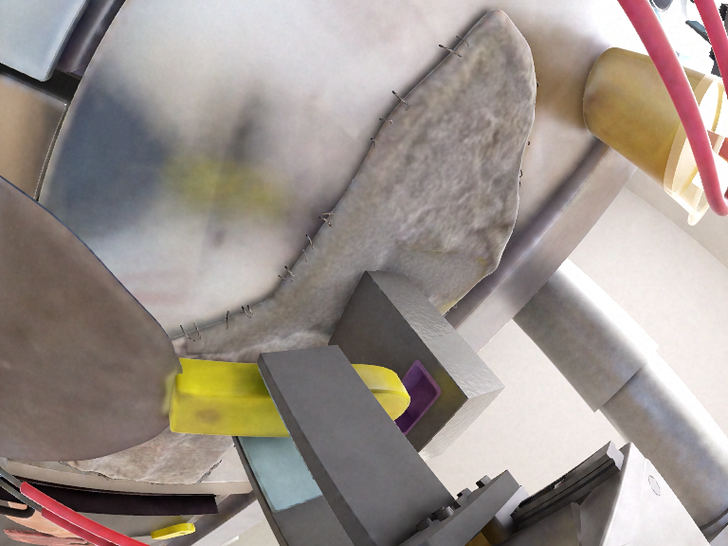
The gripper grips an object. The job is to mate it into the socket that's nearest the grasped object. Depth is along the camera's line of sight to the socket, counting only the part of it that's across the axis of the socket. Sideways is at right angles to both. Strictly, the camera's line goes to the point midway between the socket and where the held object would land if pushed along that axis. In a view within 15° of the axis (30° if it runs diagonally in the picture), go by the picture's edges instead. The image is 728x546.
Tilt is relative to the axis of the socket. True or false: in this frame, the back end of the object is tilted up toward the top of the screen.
True
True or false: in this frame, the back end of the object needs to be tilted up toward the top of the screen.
False
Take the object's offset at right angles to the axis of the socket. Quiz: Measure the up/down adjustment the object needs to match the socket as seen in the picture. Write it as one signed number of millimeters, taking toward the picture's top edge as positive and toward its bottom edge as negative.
-1.2 mm
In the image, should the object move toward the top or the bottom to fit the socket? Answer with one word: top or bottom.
bottom
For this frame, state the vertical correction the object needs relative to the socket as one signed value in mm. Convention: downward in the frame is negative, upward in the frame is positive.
-1.2 mm
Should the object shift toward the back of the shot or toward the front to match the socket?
Toward the back
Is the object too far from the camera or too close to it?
Too close to the camera, by 7.1 mm.
